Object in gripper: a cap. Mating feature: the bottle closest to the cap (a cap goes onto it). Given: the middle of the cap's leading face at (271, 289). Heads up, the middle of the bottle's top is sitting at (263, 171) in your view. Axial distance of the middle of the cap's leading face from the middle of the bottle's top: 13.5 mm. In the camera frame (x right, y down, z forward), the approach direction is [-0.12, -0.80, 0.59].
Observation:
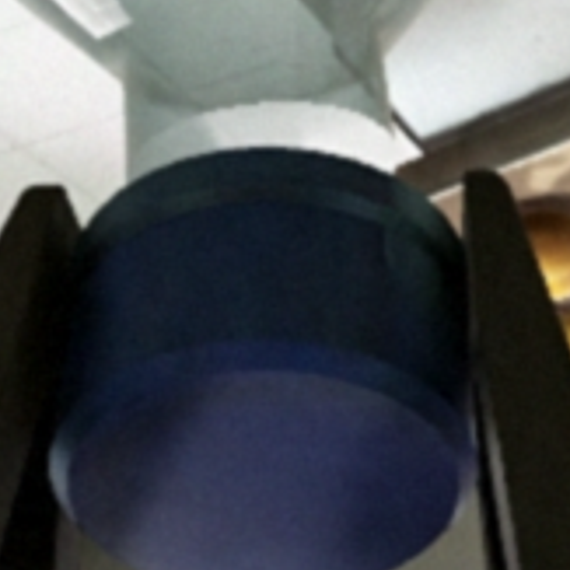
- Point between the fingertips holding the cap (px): (268, 206)
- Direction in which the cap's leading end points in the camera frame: [-0.02, -0.60, 0.80]
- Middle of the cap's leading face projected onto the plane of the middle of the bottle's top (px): (258, 153)
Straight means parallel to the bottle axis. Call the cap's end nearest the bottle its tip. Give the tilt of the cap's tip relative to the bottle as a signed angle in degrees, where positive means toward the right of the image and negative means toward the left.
+5°
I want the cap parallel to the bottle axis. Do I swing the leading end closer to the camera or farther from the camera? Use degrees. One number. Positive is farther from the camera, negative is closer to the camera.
-17
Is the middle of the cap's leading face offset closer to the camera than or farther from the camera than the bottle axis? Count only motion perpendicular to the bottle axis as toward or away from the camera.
Closer
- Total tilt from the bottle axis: 18 degrees
